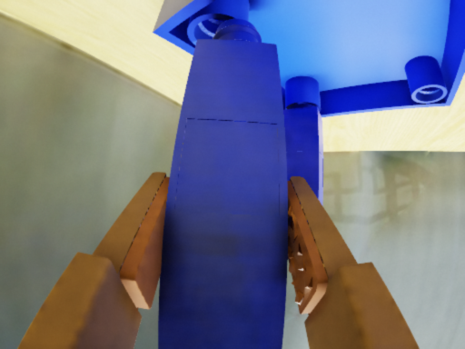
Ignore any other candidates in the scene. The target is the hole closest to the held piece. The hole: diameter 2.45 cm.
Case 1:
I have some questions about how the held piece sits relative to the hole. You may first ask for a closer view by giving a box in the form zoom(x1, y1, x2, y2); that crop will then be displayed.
zoom(100, 0, 340, 240)
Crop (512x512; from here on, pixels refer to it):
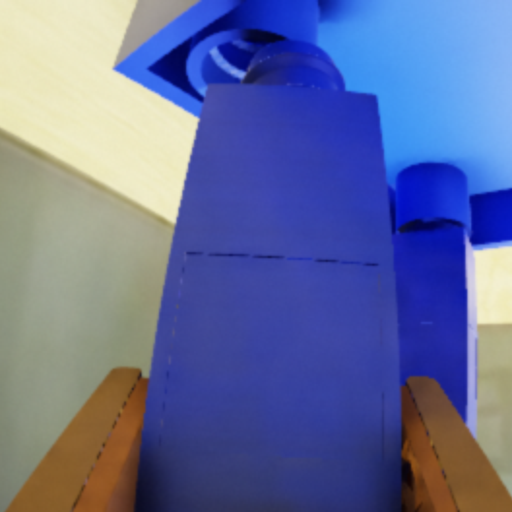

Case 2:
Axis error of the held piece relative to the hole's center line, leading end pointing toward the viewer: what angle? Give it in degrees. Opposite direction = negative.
-12.2

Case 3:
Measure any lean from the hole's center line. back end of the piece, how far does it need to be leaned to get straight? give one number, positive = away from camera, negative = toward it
+12.2°

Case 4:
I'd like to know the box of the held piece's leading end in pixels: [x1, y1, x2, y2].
[248, 37, 337, 106]

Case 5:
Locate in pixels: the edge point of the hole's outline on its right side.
[301, 79]

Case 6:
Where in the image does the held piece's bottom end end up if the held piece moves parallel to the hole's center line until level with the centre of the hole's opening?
[293, 61]

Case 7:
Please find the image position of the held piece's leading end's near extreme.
[297, 37]

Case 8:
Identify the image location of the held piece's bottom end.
[292, 73]

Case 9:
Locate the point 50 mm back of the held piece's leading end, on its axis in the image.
[281, 248]

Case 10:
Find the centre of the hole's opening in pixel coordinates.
[250, 74]

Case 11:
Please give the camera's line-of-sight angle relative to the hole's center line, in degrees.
47.8°

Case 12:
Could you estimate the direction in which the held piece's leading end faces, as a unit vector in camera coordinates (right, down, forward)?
[0.05, -0.94, 0.33]

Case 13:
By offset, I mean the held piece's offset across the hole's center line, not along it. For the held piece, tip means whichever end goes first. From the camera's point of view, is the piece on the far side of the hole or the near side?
The near side

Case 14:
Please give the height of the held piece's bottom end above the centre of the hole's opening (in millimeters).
4.2 mm
